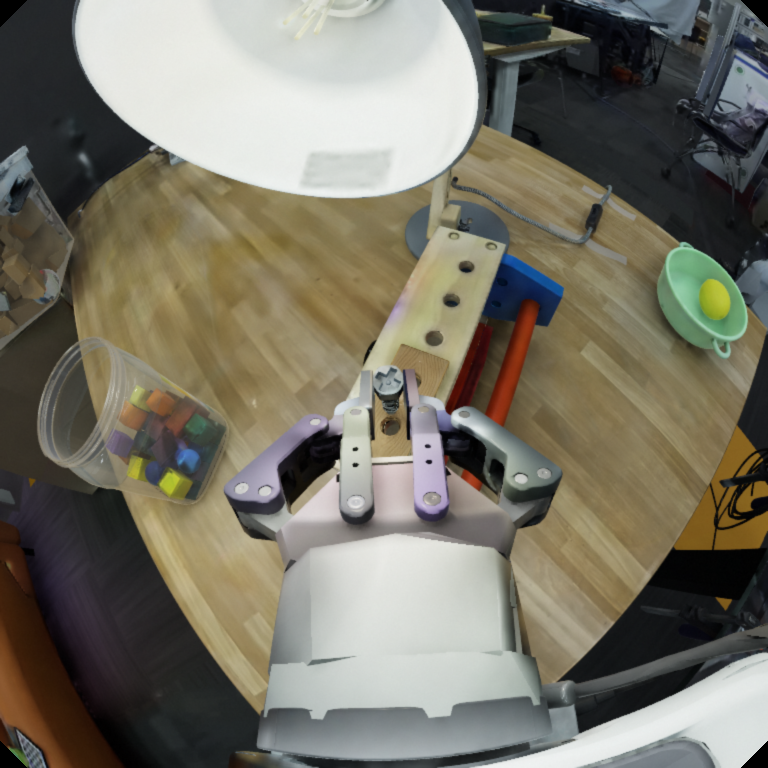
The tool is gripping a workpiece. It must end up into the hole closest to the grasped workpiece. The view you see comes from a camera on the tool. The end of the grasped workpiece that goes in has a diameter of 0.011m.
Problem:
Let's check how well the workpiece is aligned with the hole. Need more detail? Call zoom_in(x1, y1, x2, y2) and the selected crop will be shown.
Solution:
zoom_in(330, 370, 430, 470)
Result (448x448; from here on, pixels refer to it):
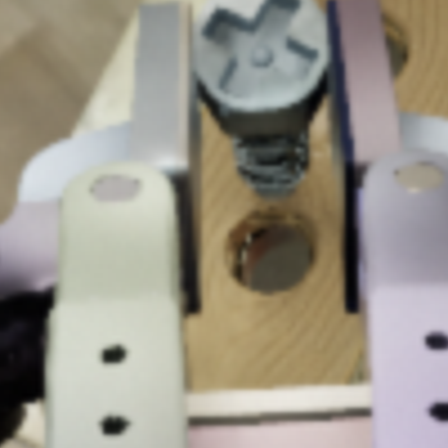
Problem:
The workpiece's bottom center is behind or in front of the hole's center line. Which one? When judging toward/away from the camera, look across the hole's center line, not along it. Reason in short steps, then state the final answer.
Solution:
Bottom at [274, 176], hole at [269, 251]
Gap along the axis ≈ 3.1 mm
Pushed straight in, it lands at [276, 182]
Its miss has a component of 62.6 px away from the viewer
Scale that way ≈ 6.1 px/mm
Offset = 62.6 / 6.1 = 10.3 mm
Answer: Behind
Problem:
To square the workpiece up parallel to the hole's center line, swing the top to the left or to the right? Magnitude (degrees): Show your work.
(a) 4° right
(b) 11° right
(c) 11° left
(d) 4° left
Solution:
Bottom at [274, 176]
50 mm back along its center line: [260, 45]
If it were straight, that would be at [235, 51]
The difference has a component of 25.9 px to the right
At about 7.91 px/mm, that's 25.9 / 7.91 = 3.3 mm
Its top leans asin(3.3 / 50) = 4° that way, so its bottom points to the left
Answer: d
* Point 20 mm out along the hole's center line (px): [254, 213]
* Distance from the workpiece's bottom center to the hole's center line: 11.2 mm
